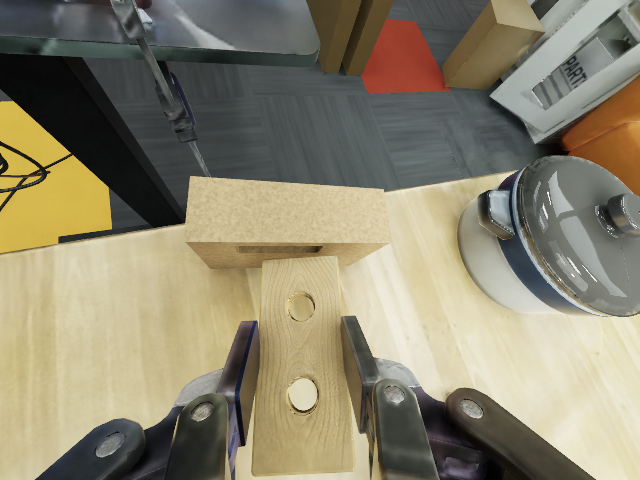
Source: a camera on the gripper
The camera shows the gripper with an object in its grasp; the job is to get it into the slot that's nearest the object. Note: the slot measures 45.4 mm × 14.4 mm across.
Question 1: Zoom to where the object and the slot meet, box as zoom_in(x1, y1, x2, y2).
zoom_in(130, 110, 500, 480)
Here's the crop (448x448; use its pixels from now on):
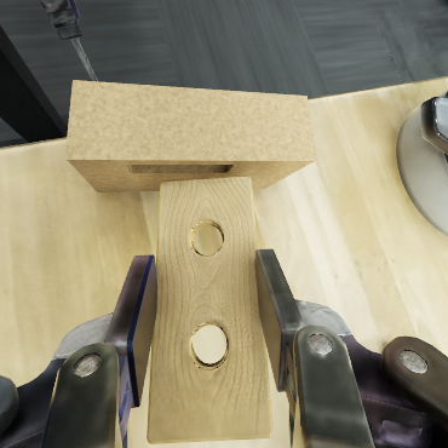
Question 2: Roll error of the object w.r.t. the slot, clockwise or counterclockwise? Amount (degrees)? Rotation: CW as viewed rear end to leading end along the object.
16° counterclockwise
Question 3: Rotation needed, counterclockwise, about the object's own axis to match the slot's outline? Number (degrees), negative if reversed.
-16
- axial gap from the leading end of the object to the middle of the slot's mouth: 5.5 mm
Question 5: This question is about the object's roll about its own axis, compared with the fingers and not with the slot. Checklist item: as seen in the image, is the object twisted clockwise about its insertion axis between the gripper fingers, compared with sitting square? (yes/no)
No
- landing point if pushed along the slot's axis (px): (206, 168)
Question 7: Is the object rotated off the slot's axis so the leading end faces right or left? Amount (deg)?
2° right
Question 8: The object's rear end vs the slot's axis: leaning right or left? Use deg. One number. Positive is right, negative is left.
-2
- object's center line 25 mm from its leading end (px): (207, 237)
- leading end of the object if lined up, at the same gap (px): (182, 181)
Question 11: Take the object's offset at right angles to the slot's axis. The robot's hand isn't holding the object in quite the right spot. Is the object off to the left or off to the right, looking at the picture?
It's off to the right.
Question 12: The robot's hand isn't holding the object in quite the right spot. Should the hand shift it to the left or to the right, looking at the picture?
It should shift it to the left.
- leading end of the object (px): (206, 180)
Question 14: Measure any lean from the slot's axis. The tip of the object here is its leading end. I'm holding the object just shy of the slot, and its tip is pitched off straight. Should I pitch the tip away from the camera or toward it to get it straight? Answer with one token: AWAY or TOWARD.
TOWARD
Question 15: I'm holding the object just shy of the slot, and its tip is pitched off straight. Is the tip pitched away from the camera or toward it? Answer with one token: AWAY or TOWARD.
AWAY
